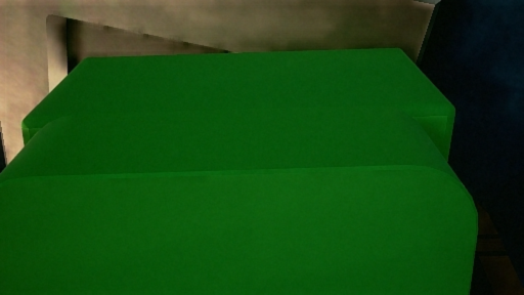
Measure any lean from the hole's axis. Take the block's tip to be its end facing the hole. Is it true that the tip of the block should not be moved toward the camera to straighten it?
No
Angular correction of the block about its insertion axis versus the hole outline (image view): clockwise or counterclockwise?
clockwise
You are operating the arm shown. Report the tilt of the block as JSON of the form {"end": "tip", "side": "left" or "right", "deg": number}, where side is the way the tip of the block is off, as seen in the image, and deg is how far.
{"end": "tip", "side": "left", "deg": 5}
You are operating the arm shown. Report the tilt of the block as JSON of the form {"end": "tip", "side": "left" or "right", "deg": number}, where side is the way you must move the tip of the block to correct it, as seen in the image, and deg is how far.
{"end": "tip", "side": "right", "deg": 5}
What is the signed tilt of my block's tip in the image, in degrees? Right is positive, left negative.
-5°
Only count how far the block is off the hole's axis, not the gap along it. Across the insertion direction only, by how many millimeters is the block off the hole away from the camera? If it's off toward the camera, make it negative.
-10.6 mm
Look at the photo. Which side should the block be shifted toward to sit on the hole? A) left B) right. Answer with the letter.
A
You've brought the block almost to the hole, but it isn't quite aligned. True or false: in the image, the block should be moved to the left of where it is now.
True
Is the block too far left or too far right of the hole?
right
